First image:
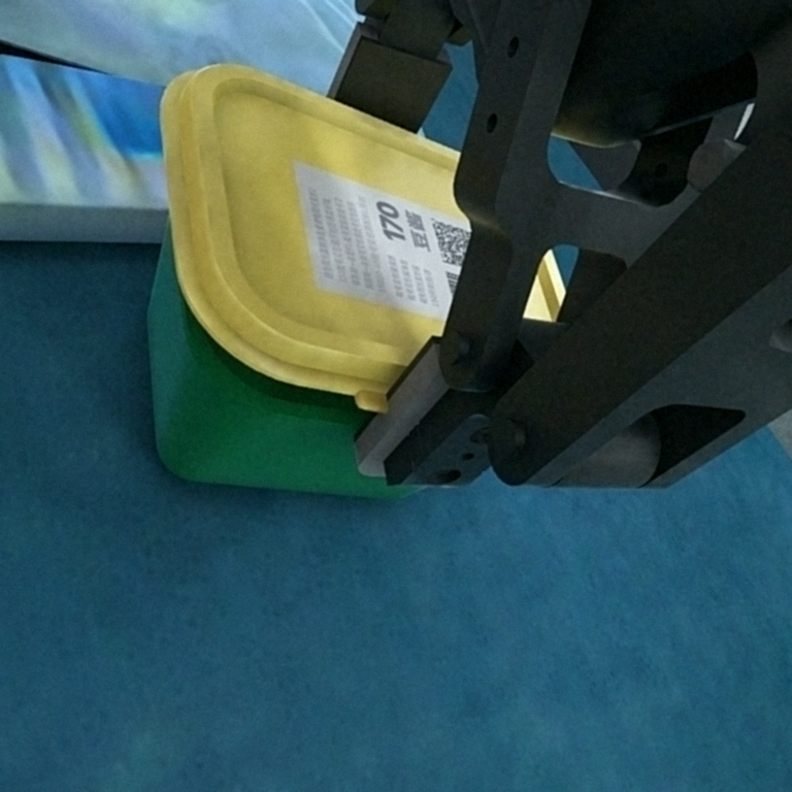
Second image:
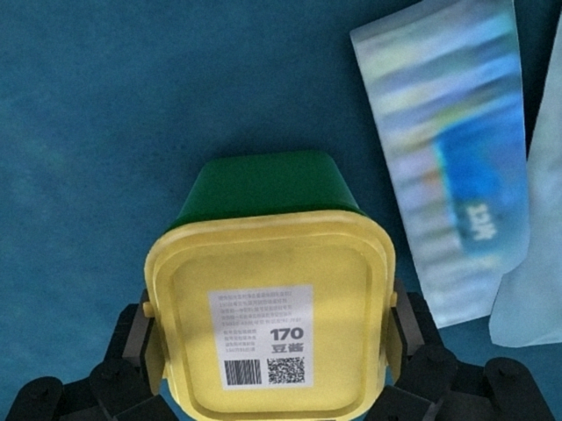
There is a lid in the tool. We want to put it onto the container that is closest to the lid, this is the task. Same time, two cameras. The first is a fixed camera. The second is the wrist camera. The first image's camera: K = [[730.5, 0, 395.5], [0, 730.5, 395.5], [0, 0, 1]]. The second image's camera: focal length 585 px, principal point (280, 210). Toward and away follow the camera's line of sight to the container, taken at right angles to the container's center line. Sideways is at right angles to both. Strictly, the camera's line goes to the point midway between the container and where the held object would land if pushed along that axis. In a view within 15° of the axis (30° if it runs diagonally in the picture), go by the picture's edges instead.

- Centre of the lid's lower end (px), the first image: (392, 254)
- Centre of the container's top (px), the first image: (384, 290)
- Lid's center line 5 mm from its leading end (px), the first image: (405, 238)
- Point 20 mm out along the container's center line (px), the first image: (435, 232)
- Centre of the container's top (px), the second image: (271, 315)
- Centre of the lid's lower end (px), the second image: (272, 329)
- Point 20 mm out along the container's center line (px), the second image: (271, 361)
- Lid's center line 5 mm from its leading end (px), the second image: (272, 341)
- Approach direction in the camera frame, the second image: [-0.02, -0.58, 0.81]
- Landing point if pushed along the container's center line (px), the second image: (272, 306)
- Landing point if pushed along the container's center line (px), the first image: (367, 284)

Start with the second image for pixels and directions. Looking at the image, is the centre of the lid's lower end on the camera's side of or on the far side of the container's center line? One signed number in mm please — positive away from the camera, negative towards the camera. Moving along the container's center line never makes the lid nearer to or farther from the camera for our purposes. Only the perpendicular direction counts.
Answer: -4.5

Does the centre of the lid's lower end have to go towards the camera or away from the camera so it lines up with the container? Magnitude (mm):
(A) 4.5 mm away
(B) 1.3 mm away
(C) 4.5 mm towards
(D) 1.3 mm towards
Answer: A

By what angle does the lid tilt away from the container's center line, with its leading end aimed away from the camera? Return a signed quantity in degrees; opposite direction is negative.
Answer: -1
